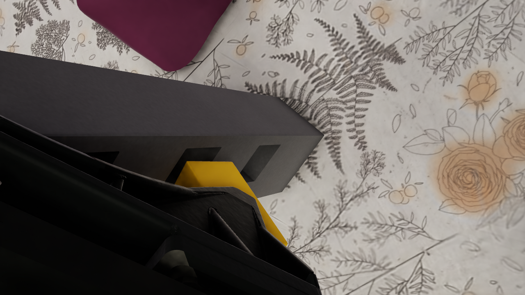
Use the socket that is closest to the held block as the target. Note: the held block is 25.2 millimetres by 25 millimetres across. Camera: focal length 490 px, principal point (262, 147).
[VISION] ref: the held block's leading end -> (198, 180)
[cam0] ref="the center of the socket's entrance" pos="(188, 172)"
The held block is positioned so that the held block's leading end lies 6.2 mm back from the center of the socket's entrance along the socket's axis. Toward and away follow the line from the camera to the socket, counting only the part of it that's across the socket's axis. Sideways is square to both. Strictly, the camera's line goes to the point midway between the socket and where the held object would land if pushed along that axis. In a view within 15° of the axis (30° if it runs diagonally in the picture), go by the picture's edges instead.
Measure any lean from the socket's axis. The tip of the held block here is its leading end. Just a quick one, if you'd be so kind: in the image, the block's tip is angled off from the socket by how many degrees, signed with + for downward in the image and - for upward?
-12°
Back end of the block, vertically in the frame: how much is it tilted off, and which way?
12°, down
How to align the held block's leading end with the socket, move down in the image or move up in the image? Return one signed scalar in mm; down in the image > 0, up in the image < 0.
0.4
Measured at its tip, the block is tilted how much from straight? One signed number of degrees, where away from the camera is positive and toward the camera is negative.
+14°
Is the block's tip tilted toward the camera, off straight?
No.
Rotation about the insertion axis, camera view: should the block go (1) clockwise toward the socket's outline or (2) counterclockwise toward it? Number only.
1
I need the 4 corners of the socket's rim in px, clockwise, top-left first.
(186, 148), (222, 146), (190, 192), (152, 200)
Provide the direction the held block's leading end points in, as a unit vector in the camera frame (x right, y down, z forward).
[-0.50, -0.66, 0.57]
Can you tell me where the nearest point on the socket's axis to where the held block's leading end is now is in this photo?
(197, 181)
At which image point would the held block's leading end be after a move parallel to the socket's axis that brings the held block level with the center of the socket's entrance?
(189, 171)
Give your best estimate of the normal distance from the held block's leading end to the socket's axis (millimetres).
0.5
